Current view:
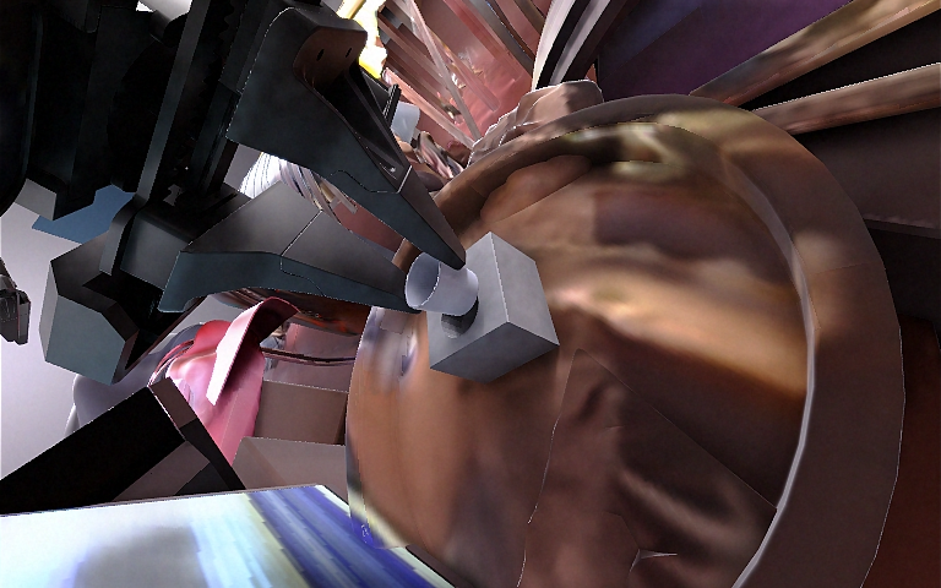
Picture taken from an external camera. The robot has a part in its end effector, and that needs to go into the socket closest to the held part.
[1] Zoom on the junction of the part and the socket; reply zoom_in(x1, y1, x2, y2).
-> zoom_in(390, 200, 540, 350)
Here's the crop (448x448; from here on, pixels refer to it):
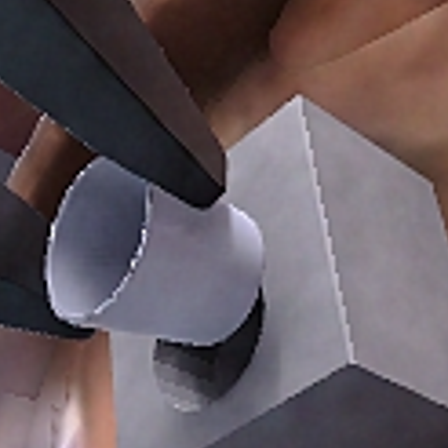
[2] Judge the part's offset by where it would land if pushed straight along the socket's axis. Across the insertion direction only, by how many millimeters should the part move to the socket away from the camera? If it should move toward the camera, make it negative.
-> +4.4 mm
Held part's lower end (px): [219, 278]
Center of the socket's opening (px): [206, 332]
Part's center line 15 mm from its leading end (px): [125, 245]
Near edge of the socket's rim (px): [253, 355]
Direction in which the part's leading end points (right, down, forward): [0.74, 0.26, 0.61]
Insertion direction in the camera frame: [0.71, 0.35, 0.62]
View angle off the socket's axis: 52.5°
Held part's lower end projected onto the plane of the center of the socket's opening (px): [247, 292]
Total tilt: 5.1°
